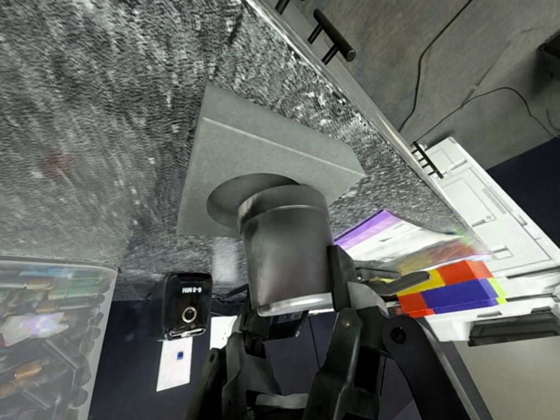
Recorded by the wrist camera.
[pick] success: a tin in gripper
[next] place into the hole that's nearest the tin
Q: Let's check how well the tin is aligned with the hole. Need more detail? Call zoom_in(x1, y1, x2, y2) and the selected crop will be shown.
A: zoom_in(140, 130, 370, 360)
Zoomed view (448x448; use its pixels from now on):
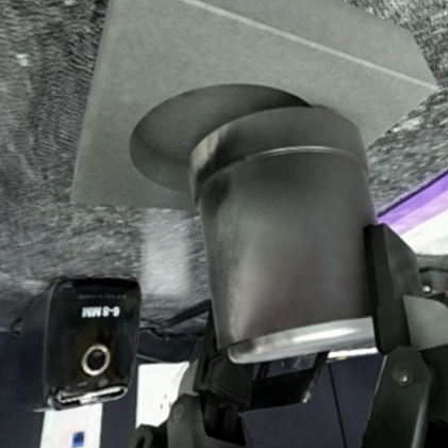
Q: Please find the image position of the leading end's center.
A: (276, 162)
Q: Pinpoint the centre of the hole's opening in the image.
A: (230, 151)
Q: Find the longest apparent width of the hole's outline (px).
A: 197
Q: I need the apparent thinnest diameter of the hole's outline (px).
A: 111
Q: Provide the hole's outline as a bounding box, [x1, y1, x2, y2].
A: [128, 84, 324, 195]
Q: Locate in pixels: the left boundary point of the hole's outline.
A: (133, 165)
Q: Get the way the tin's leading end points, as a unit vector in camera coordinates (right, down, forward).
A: [-0.15, -0.85, 0.51]
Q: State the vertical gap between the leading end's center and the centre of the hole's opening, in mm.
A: 3.3
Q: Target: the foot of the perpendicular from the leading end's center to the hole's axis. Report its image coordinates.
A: (230, 158)
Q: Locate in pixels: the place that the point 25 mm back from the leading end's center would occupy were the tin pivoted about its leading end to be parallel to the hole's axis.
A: (285, 215)
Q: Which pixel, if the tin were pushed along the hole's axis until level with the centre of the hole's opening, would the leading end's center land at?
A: (274, 155)
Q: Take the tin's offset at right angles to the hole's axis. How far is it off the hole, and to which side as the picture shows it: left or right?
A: 18.4 mm to the right
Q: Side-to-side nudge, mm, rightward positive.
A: -18.4 mm
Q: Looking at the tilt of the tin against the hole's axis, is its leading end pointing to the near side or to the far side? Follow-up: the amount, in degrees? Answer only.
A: 1° to the near side
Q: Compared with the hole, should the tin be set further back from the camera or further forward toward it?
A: Further forward
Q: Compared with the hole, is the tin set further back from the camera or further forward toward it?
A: Further back
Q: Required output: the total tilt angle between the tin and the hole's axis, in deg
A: 1
